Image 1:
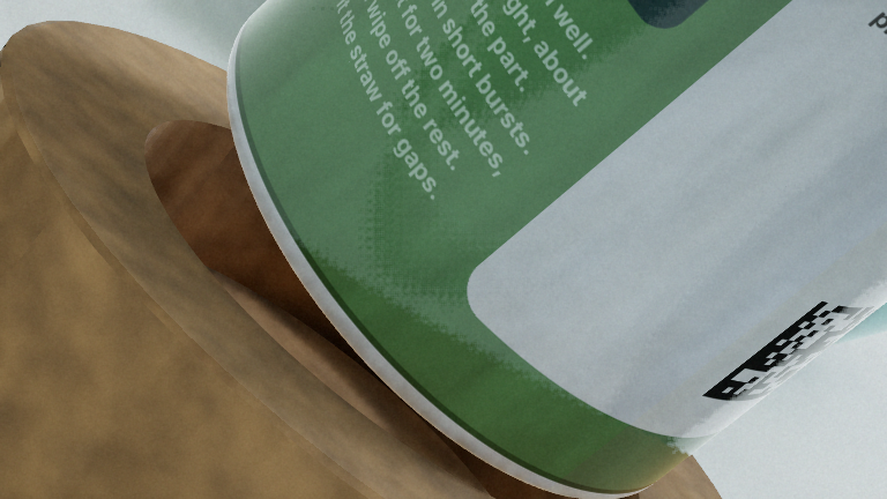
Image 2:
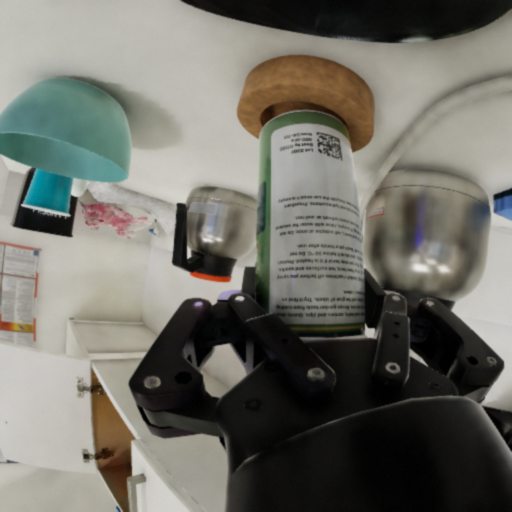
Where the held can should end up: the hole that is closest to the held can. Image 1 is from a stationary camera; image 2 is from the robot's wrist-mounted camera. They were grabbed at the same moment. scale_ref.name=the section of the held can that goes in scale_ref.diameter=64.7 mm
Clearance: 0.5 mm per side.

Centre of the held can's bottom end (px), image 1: [446, 254]
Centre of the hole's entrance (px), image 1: [396, 320]
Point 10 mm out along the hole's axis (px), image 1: [453, 249]
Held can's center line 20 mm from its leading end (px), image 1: [580, 140]
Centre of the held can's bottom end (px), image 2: [304, 138]
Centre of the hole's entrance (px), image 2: [304, 127]
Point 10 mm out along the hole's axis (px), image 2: [302, 138]
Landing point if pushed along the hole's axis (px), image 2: [305, 127]
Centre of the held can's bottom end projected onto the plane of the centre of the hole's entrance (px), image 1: [392, 321]
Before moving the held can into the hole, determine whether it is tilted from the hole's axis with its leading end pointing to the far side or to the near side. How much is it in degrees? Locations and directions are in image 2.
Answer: 10° to the far side
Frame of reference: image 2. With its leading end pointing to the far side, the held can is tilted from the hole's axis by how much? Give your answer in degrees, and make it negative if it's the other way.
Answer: 10
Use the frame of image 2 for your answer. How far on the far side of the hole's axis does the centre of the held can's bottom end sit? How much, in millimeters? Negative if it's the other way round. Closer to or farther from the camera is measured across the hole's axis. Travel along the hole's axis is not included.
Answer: 0.2
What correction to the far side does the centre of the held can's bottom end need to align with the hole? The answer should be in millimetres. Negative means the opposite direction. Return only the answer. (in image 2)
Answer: -0.2
